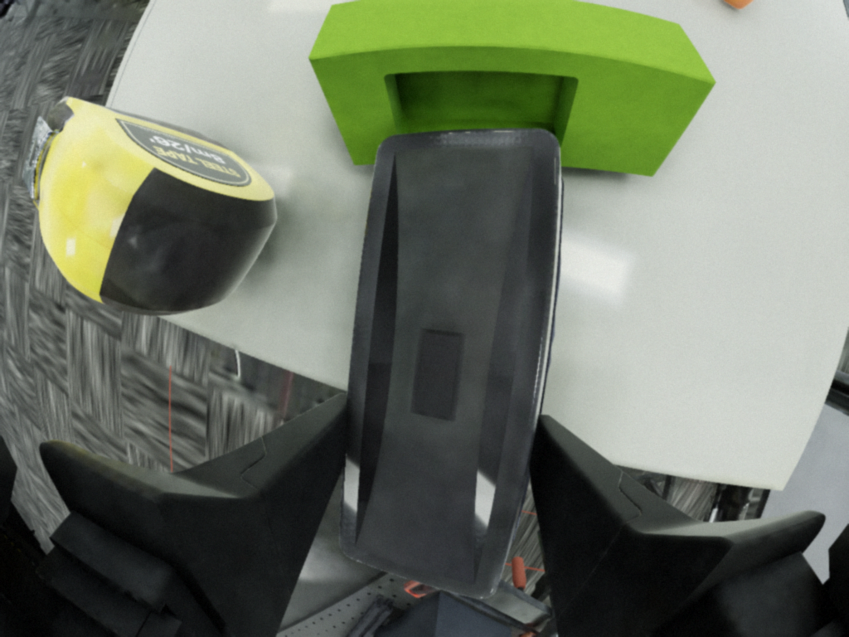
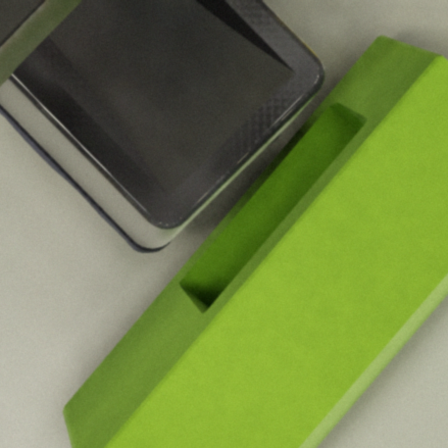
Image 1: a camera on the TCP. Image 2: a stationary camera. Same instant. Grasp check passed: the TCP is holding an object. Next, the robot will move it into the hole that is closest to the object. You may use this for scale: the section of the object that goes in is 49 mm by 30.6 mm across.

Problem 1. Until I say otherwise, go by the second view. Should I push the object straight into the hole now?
Not yet. Swing the object's rear end 5° down in the image and 14° toward the camera, pivoting on its leading end. Twist it 14° clockwise, as seen from its rear end. Move the object 0.0012 m down in the image and 0.0090 m toward the camera. Then guide it straight in.
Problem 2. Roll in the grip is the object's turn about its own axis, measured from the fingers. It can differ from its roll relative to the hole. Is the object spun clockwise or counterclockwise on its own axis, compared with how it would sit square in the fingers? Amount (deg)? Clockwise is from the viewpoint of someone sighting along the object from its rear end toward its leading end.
Counterclockwise, 19°
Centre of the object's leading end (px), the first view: (478, 151)
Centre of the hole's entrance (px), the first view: (482, 113)
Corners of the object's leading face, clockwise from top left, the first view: (383, 132), (555, 126), (558, 174), (423, 172)
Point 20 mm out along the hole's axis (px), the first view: (484, 169)
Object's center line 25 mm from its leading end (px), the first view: (470, 234)
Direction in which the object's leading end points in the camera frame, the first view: [0.11, -0.99, -0.02]
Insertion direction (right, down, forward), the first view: [0.05, -0.97, 0.24]
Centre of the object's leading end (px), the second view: (240, 172)
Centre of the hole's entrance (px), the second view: (269, 204)
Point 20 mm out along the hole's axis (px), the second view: (194, 141)
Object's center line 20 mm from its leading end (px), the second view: (171, 102)
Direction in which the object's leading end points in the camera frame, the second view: [0.70, 0.71, 0.00]
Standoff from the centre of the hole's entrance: 0.0069 m
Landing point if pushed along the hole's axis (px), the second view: (265, 193)
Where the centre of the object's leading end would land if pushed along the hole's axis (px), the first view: (477, 134)
